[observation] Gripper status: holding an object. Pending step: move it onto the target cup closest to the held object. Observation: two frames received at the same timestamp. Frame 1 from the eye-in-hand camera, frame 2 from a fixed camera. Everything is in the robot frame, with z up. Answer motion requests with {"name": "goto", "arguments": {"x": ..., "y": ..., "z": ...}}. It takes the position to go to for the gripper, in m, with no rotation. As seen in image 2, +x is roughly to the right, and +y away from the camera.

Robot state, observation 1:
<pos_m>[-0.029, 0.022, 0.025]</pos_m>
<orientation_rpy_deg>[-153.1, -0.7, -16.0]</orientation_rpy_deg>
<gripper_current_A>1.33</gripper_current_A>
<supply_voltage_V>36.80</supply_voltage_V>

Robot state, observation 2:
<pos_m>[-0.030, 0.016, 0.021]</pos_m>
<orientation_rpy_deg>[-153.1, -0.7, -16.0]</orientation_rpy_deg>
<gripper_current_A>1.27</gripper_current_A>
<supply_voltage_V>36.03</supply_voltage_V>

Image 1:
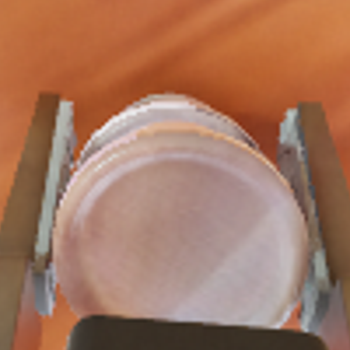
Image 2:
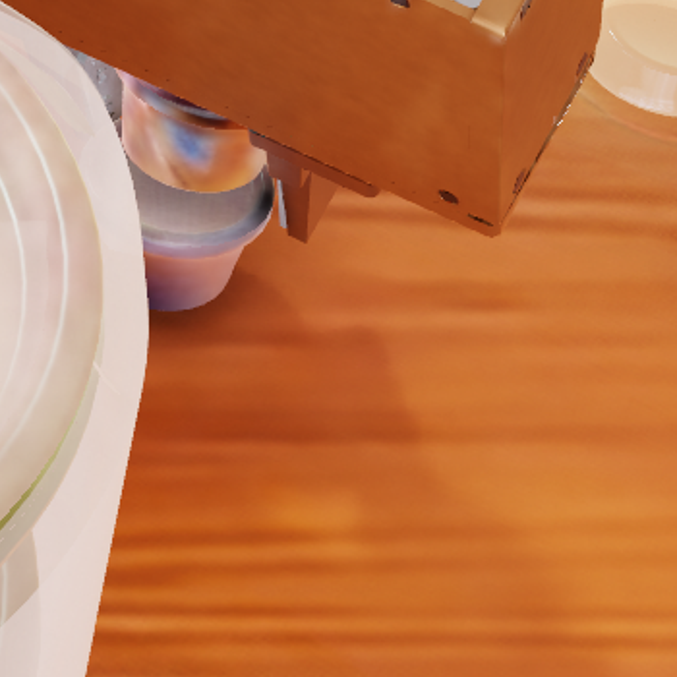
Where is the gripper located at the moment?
[-0.030, 0.016, 0.021]
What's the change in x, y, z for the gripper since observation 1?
[-0.001, -0.006, -0.004]
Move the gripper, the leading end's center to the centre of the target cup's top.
{"name": "goto", "arguments": {"x": -0.031, "y": 0.012, "z": 0.017}}
